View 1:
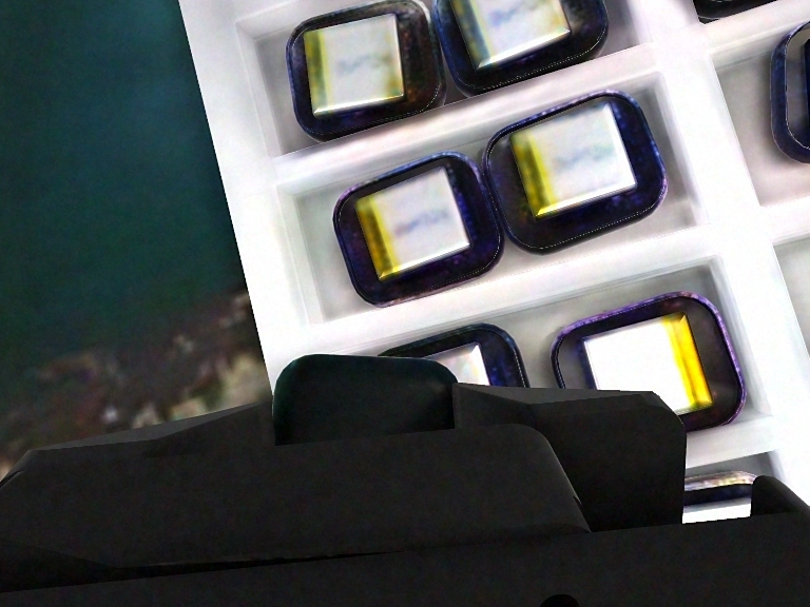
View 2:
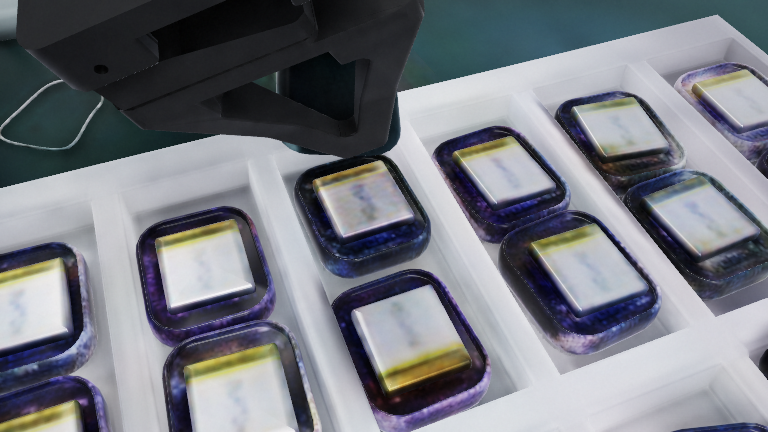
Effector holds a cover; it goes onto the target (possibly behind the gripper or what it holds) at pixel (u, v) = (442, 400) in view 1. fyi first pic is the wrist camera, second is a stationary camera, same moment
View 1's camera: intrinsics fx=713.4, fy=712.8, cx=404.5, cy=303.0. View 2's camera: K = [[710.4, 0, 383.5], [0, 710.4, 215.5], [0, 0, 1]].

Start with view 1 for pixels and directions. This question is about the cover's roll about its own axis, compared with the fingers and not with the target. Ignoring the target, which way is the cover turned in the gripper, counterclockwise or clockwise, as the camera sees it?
It's turned clockwise in the gripper.
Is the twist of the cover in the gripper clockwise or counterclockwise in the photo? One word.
clockwise
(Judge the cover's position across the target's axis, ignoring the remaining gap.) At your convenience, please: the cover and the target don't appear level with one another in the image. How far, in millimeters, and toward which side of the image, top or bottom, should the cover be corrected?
Toward the top, 6.0 mm
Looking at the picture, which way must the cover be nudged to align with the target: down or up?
Up
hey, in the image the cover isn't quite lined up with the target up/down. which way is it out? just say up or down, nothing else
down
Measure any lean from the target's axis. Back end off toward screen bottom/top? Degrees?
Toward screen top, 5.4°
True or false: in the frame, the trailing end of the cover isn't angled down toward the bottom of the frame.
True
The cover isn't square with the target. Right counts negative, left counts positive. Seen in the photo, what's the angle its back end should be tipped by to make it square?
12.4°
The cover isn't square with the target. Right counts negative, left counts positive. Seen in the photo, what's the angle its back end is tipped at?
-12.4°
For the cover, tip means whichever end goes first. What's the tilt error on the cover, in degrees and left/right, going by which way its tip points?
12.4° left
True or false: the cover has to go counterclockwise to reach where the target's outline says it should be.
True.
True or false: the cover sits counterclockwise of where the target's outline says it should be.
False.
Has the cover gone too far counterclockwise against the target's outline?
No
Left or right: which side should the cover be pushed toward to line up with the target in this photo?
right
